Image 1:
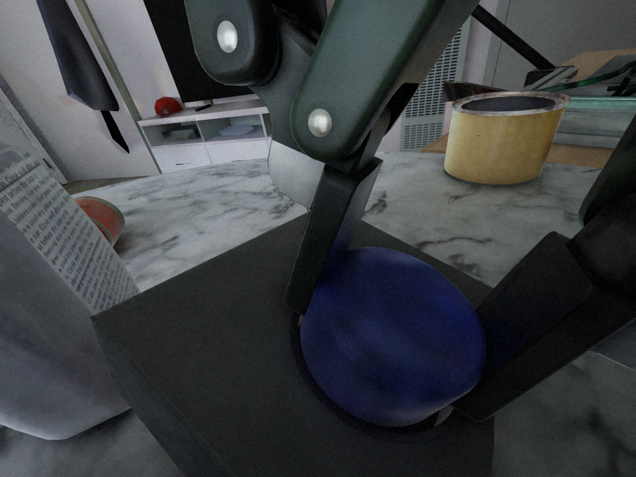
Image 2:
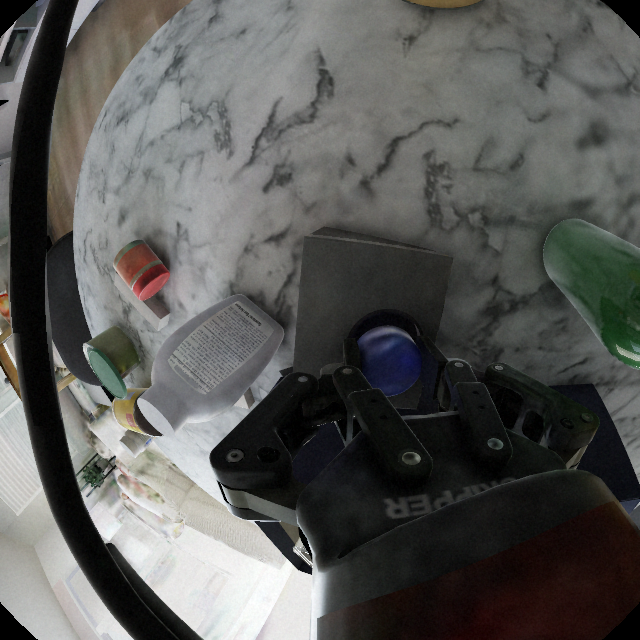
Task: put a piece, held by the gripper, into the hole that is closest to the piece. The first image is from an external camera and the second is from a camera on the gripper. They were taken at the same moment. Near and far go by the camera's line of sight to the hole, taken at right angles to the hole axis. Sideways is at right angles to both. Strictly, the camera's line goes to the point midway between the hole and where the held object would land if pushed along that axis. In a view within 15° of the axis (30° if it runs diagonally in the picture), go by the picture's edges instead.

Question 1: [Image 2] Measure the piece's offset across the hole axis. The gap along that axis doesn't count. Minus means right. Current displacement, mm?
2 mm
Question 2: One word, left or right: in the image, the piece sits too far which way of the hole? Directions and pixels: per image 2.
left
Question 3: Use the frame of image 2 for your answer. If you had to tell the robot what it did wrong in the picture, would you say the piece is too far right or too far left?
I'd say it's too far left.
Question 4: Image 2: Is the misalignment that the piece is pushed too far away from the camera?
Yes
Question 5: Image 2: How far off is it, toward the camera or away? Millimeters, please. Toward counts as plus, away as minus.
-3 mm
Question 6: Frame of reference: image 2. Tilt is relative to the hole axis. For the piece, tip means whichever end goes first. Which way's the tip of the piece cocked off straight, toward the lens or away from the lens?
Toward
